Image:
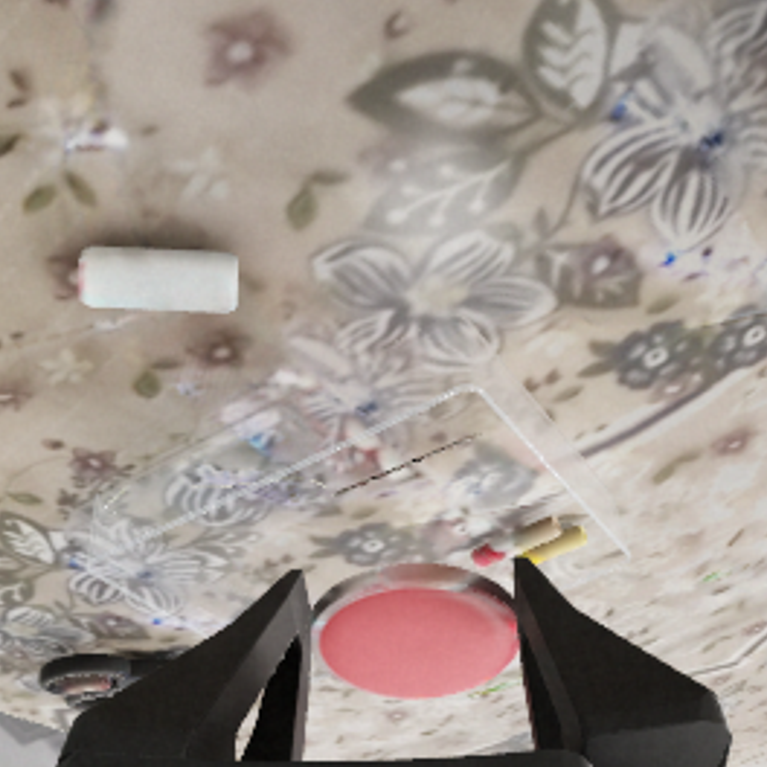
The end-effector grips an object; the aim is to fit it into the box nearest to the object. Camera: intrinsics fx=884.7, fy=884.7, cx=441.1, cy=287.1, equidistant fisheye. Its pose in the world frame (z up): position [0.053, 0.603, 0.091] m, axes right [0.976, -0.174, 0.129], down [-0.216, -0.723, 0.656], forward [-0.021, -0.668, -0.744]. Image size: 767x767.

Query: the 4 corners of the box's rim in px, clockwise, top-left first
(83, 566), (472, 385), (631, 560), (302, 683)
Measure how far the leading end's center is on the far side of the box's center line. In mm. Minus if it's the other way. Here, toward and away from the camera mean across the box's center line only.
0.3
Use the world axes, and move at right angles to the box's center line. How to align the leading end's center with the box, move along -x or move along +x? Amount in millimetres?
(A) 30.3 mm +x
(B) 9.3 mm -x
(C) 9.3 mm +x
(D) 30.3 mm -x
B
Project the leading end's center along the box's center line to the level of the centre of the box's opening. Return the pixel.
(407, 568)
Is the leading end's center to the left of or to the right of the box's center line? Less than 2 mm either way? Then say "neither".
right
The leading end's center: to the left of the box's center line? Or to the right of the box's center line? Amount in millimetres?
9.5 mm right
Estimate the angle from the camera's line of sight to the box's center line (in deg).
60
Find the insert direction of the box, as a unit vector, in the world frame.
[0.00, 0.00, -1.00]
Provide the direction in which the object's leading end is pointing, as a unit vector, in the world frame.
[0.05, -0.17, -0.98]
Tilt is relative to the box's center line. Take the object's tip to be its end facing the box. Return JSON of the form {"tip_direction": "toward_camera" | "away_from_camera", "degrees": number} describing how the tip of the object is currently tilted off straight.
{"tip_direction": "away_from_camera", "degrees": 9}
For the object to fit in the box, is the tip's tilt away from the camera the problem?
Yes
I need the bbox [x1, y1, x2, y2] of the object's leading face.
[308, 559, 521, 682]
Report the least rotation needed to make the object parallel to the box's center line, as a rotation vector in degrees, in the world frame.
[10, 3, 0]
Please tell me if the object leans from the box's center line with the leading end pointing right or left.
right
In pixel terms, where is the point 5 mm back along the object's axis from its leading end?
(416, 644)
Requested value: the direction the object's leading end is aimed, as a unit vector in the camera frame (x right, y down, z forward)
[-0.05, -0.53, 0.84]
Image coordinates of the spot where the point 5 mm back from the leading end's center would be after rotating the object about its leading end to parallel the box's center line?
(417, 646)
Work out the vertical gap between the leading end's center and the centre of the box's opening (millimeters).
15.4
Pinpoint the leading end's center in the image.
(415, 626)
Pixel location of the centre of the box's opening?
(367, 572)
